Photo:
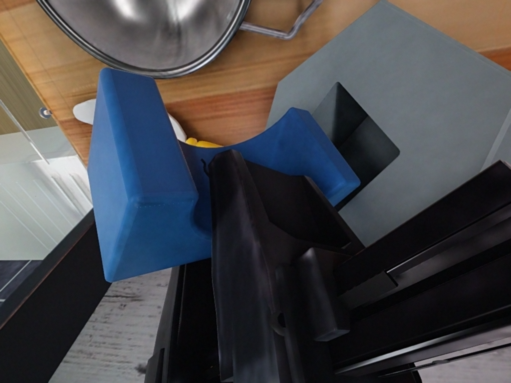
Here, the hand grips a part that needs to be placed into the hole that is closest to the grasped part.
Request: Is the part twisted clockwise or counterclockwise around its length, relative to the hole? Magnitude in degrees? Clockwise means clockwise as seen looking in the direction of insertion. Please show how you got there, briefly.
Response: Across its leading end, its midline runs from [283, 143] to [328, 212]
Matched to the hole, that would run from [281, 144] to [330, 211]
So it's rolled about 3° clockwise
So: Clockwise, 3°

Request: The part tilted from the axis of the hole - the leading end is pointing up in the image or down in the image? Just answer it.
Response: Up

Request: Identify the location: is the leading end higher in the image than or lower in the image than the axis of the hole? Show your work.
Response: Leading end at [304, 175], hole at [326, 155]
Gap along the axis ≈ 3.3 mm
Pushed straight in, it lands at [311, 176]
Its miss has a component of 23.8 px down in the image
Scale that way ≈ 3.05 px/mm
Offset = 23.8 / 3.05 = 7.8 mm
So: Lower

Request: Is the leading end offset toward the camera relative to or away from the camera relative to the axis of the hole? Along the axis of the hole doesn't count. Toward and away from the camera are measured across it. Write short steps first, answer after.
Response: Leading end at [304, 175], hole at [326, 155]
Gap along the axis ≈ 3.3 mm
Pushed straight in, it lands at [311, 176]
Its miss has a component of 10.0 px away from the camera
Scale that way ≈ 2.21 px/mm
Offset = 10.0 / 2.21 = 4.5 mm
So: Away

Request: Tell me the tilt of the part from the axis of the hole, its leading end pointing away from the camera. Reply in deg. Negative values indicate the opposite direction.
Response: 9

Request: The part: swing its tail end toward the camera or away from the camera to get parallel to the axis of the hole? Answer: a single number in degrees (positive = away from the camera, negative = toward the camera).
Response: 9
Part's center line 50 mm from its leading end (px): [153, 177]
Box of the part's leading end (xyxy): [261, 109, 365, 236]
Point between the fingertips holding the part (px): [230, 192]
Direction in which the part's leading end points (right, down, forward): [0.75, -0.05, 0.65]
